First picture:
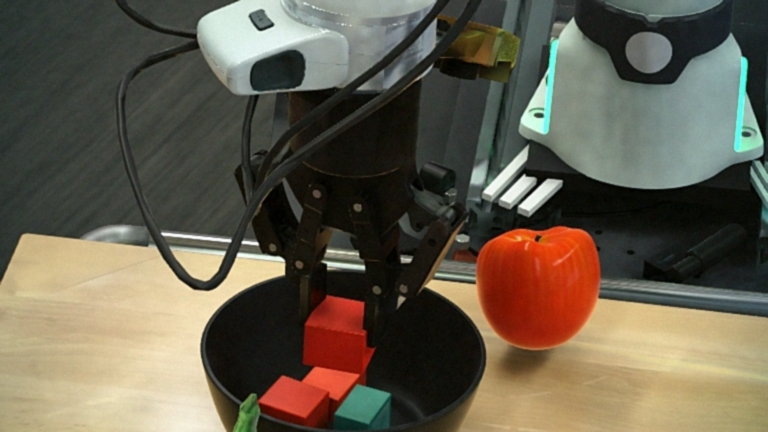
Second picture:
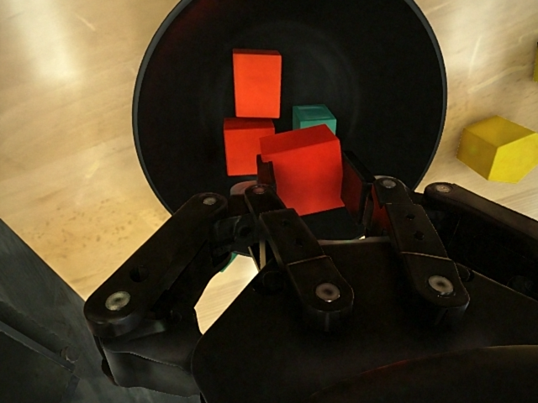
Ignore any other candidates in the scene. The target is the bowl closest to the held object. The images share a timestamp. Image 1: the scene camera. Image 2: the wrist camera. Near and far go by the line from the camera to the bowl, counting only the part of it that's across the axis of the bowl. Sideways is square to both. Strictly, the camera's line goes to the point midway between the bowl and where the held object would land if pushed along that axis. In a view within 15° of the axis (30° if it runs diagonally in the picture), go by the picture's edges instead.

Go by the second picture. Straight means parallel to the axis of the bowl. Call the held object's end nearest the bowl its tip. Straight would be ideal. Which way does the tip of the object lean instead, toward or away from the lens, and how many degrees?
Away from the lens, 4°

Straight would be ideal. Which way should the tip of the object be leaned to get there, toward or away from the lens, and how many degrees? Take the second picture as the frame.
Toward the lens, 4°

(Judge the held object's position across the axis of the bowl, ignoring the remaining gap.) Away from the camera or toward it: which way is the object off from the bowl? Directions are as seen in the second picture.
away

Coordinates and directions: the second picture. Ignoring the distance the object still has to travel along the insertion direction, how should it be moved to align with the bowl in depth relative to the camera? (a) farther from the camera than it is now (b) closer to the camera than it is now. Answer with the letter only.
b

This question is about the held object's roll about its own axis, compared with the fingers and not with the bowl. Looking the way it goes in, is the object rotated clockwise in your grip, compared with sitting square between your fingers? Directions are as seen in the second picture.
No

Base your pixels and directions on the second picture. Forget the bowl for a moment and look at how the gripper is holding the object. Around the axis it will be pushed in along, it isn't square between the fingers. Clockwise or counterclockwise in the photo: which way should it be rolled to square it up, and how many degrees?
clockwise, 12 degrees

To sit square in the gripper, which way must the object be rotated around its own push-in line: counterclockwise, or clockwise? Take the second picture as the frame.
It must be rotated clockwise, by 12 degrees.
